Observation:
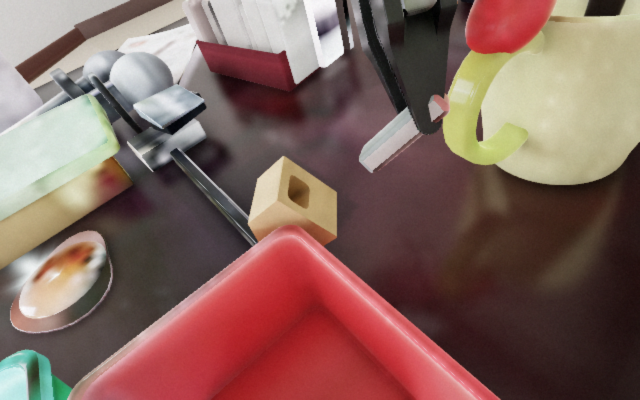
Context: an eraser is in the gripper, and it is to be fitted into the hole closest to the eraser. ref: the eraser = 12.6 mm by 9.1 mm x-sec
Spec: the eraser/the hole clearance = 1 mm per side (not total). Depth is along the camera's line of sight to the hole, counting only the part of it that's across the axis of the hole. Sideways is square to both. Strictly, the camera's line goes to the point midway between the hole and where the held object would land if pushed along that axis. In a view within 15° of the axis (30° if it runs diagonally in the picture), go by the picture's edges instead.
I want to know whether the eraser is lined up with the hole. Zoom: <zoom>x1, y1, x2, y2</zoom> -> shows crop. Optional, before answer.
<zoom>230, 60, 490, 320</zoom>
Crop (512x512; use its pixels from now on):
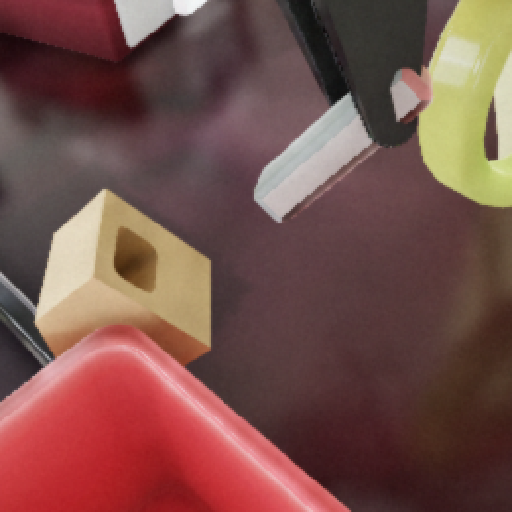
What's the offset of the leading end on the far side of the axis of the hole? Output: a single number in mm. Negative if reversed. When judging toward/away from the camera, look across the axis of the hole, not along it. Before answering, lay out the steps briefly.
Leading end at [269, 200], hole at [136, 259]
Gap along the axis ≈ 30.0 mm
Pushed straight in, it lands at [166, 275]
Its miss has a component of 14.6 px to the far side
Scale that way ≈ 2.64 px/mm
Offset = 14.6 / 2.64 = 5.5 mm
Final answer: +5.5
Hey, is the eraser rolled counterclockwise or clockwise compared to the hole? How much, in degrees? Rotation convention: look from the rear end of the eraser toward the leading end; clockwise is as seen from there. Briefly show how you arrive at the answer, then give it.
Across its leading end, its midline runs from [253, 185] to [284, 215]
Matched to the hole, that would run from [252, 189] to [285, 211]
So it's rolled about 19° clockwise
Final answer: Clockwise, 19°
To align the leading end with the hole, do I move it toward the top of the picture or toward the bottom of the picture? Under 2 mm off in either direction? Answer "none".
Up
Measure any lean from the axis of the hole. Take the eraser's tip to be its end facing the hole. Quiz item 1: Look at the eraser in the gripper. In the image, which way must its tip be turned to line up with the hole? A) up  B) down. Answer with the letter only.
A
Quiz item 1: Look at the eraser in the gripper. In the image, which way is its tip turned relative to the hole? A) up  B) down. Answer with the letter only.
B
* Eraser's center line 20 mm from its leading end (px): [347, 133]
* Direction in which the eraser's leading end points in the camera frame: [-0.62, 0.54, 0.57]
